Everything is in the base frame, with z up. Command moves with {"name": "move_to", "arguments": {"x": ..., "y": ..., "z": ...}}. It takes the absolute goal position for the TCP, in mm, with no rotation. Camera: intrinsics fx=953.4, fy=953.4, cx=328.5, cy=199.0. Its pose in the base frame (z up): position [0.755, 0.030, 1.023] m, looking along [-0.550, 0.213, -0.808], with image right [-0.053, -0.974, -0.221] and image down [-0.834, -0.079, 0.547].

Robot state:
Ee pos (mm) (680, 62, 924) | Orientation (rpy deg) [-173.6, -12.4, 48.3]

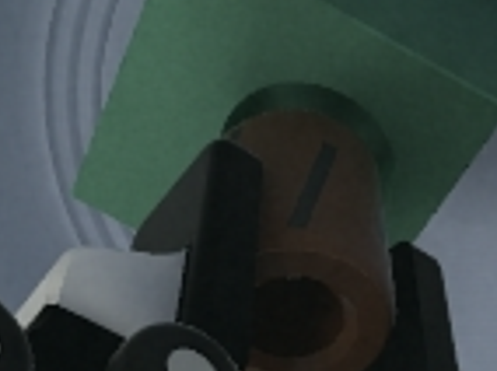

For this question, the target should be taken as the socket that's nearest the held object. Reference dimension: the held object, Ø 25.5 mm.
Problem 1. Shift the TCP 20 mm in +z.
{"name": "move_to", "arguments": {"x": 680, "y": 62, "z": 944}}
